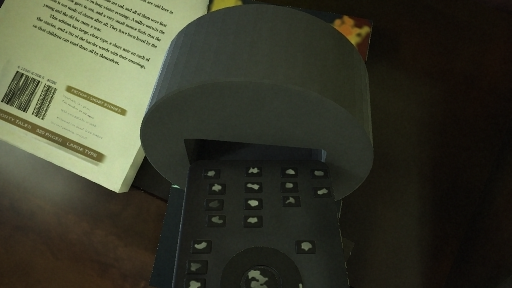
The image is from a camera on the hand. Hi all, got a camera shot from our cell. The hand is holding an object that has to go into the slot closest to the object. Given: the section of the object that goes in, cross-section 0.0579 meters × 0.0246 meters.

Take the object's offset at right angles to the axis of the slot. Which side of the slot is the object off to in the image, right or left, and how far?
Right, 2.6 mm
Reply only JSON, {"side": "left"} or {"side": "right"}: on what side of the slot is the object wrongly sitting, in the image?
{"side": "right"}
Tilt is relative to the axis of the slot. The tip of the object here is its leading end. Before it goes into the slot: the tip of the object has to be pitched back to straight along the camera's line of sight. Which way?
Toward the lens
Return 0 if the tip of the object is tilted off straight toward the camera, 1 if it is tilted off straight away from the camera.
1
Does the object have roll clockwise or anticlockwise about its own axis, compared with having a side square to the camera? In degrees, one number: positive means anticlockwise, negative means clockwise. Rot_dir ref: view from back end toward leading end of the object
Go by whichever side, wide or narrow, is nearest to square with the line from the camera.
-1.3
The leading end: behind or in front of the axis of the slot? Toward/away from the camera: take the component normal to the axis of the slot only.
behind
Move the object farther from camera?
No
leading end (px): [258, 175]
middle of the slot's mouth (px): [254, 160]
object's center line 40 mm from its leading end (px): [259, 261]
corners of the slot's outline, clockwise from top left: [182, 137], [327, 149], [319, 182], [191, 170]
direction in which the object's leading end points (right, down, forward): [-0.01, -0.73, 0.68]
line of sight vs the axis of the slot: 57.0°
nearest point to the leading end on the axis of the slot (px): [253, 168]
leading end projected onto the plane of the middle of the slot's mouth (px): [259, 167]
